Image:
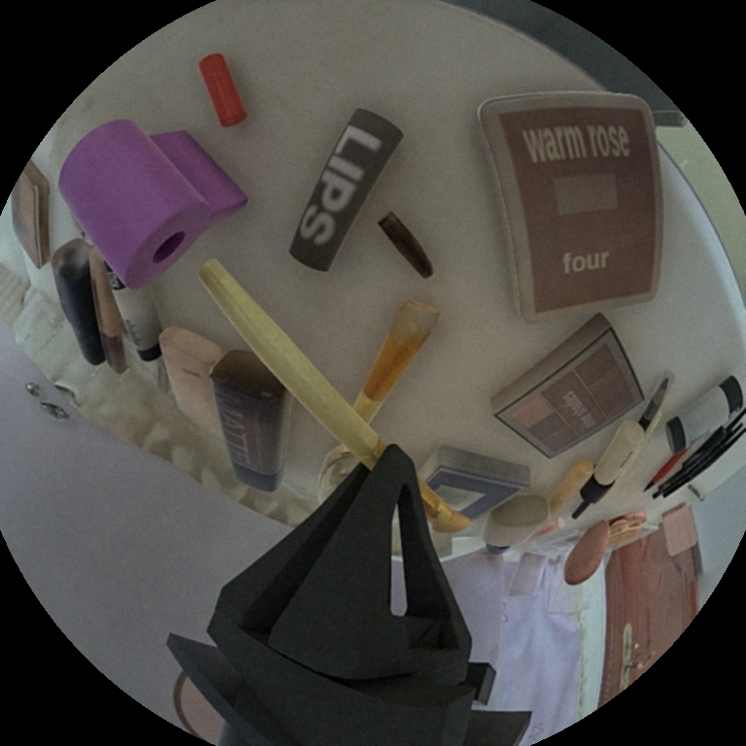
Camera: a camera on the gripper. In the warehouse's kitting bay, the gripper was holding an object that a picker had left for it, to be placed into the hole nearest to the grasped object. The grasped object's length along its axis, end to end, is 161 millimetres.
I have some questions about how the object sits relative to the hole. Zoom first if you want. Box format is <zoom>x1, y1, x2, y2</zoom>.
<zoom>150, 190, 320, 360</zoom>
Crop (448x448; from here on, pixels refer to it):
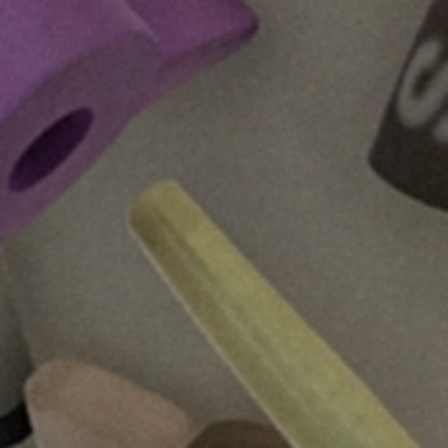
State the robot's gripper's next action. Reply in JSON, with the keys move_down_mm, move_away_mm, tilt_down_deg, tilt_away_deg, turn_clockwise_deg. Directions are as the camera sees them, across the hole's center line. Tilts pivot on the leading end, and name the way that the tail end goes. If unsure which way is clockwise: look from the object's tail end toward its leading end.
{"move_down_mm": 4.3, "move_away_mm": -3.8, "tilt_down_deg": -3, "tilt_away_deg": 3, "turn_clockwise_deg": 0}
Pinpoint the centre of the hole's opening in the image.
[51, 150]
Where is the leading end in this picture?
[146, 197]
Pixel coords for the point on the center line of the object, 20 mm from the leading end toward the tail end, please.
[256, 328]
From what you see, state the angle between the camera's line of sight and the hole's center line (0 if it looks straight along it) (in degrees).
70
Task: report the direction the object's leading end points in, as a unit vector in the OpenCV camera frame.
[-0.58, -0.71, -0.40]
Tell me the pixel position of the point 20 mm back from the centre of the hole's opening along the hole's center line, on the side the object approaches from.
[165, 277]
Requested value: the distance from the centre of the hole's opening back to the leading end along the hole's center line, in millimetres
11.2
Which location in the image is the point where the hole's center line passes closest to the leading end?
[112, 220]
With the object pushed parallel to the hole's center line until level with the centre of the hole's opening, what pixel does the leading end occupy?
[86, 130]
